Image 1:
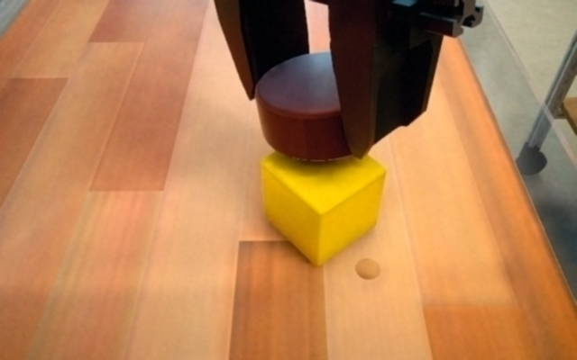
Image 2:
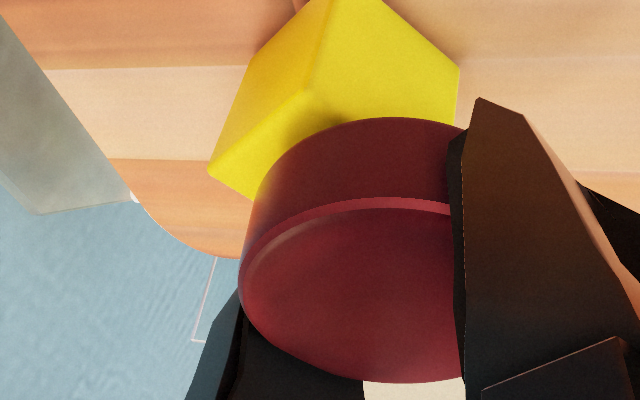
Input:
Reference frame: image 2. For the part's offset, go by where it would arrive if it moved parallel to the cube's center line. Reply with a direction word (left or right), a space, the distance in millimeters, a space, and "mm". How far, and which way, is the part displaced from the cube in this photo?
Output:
right 12.4 mm
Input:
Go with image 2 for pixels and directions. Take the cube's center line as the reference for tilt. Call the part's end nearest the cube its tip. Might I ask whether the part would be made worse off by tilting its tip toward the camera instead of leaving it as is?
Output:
No
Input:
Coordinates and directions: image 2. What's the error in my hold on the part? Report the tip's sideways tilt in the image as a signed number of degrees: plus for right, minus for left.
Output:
-6°
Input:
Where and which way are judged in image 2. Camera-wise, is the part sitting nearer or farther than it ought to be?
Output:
nearer
